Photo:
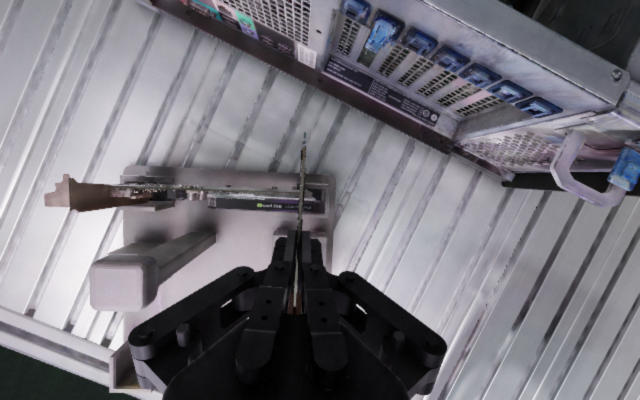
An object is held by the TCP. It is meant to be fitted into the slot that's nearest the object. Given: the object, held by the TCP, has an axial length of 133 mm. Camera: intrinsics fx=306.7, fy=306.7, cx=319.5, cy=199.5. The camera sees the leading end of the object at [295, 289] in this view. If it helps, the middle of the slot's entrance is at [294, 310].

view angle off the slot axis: 49°
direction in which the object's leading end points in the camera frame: [-0.09, 0.77, 0.63]
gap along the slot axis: 22.7 mm
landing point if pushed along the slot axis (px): [294, 311]
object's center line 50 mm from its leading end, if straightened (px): [298, 234]
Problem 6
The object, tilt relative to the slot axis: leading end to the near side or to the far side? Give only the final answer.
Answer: far side
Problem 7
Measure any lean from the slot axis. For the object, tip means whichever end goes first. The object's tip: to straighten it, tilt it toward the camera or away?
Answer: Toward, by 18°.
